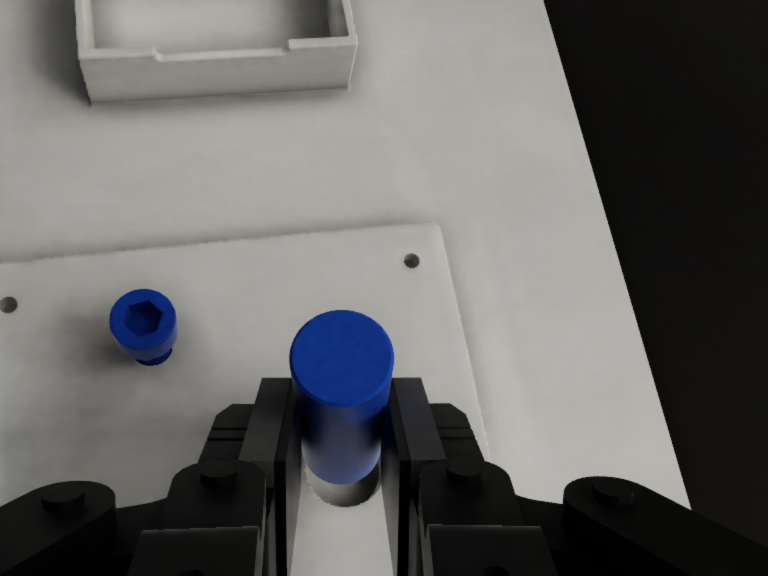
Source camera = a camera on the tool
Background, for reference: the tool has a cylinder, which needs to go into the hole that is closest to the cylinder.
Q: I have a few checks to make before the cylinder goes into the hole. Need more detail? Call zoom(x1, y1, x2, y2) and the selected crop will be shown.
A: zoom(210, 330, 440, 560)
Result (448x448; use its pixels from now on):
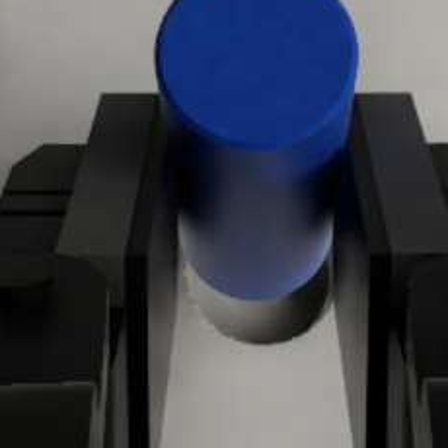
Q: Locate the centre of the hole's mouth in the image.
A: (262, 264)
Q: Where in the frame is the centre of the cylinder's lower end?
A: (256, 225)
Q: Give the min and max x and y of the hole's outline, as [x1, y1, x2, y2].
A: [185, 187, 339, 343]
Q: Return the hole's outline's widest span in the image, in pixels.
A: 157 px
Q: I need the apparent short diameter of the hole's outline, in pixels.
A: 153 px
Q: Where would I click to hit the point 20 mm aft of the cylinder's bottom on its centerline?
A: (256, 166)
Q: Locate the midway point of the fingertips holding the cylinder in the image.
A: (255, 221)
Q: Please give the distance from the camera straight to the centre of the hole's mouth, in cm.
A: 18.9 cm
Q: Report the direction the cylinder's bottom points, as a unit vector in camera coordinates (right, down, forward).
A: [-0.04, 0.44, 0.90]
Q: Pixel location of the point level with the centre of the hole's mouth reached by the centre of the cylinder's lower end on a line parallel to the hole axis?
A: (245, 243)
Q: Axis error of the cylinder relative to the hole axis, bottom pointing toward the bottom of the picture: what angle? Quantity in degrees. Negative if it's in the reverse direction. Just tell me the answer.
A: 5
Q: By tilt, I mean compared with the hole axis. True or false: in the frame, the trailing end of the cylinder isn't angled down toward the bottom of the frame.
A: True
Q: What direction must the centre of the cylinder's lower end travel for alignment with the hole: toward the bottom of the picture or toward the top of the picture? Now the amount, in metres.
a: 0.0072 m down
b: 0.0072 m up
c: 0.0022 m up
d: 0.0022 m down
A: d
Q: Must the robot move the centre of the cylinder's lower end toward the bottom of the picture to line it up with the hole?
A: yes
